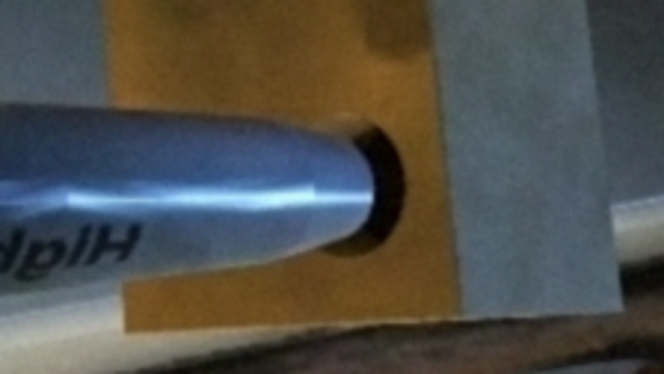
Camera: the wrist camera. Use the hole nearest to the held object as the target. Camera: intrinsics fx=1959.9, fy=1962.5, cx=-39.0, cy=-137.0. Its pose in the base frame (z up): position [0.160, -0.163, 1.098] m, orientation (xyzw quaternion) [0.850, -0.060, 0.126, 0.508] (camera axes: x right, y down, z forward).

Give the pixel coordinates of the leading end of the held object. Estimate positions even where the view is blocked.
[331, 187]
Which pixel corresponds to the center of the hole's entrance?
[344, 185]
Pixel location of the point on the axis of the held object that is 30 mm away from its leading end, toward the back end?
[122, 193]
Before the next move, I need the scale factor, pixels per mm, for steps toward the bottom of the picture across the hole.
10.4
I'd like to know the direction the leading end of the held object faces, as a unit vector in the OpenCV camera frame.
[0.69, 0.10, 0.72]
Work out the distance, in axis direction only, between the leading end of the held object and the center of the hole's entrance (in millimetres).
13 mm
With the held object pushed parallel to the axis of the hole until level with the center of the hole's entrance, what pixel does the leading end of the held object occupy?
[408, 190]
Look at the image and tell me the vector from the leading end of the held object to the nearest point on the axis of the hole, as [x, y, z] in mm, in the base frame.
[-4.2, -4.8, -3.4]
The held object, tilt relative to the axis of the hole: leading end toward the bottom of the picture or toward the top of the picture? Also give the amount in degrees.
Up, 2.3°
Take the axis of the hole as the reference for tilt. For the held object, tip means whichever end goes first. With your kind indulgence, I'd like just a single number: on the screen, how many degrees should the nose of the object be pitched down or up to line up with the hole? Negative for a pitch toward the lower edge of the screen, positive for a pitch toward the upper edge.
-2.3°
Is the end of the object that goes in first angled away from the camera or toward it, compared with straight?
away
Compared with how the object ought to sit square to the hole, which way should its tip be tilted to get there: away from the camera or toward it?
Toward it
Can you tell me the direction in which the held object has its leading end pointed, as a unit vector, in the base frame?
[0.75, -0.66, -0.05]
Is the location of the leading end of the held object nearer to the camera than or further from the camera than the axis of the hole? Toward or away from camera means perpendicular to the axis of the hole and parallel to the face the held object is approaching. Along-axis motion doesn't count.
Nearer
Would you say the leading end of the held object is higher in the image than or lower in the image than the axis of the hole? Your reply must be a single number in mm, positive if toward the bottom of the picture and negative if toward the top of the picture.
0
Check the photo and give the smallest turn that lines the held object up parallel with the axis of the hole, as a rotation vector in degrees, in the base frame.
[-2, -2, 1]
